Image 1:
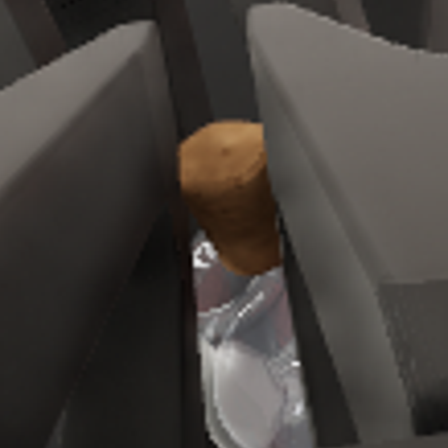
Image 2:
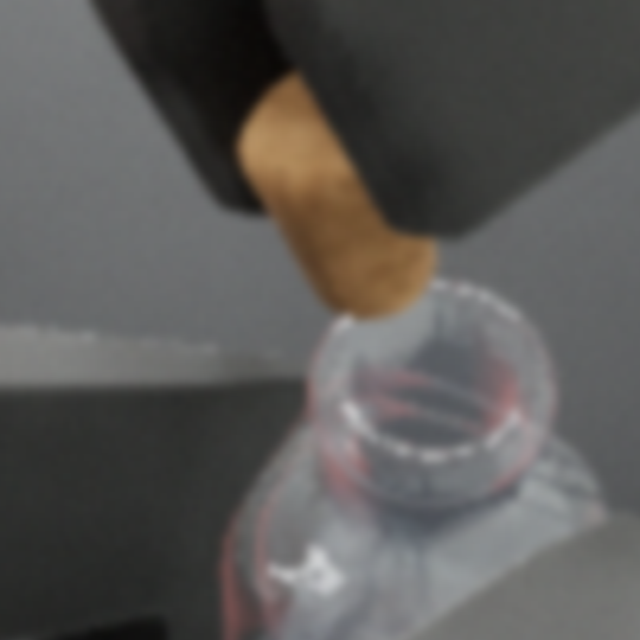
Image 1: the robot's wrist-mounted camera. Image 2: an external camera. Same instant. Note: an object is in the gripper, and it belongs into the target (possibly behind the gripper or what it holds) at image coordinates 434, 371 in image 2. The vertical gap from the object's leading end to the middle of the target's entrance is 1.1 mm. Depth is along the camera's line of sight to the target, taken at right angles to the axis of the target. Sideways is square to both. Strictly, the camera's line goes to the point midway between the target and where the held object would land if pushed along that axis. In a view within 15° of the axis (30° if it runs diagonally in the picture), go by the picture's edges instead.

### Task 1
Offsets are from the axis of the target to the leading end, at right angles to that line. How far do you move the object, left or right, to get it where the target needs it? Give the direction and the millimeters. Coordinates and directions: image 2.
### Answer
3 mm right
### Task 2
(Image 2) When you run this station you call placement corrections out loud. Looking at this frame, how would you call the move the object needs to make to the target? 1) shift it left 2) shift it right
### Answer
2
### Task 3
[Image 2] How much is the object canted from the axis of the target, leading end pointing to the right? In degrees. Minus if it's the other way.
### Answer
12
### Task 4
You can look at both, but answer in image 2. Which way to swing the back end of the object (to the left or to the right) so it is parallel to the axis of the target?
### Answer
right
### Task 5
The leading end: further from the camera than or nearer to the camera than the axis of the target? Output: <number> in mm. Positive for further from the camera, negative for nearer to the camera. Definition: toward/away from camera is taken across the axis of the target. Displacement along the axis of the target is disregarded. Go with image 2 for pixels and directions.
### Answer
4
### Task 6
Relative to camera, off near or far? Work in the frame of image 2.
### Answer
Far
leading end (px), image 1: (261, 255)
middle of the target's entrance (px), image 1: (219, 269)
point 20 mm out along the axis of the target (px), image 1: (70, 89)
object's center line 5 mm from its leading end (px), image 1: (239, 204)
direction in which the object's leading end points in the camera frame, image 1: [0.31, 0.84, 0.45]
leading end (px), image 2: (376, 281)
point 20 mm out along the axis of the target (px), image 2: (455, 15)
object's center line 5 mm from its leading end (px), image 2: (354, 197)
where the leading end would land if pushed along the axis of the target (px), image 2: (375, 299)
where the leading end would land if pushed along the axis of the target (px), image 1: (268, 265)
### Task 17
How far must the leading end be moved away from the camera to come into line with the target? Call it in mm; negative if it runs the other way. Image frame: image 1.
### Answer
3
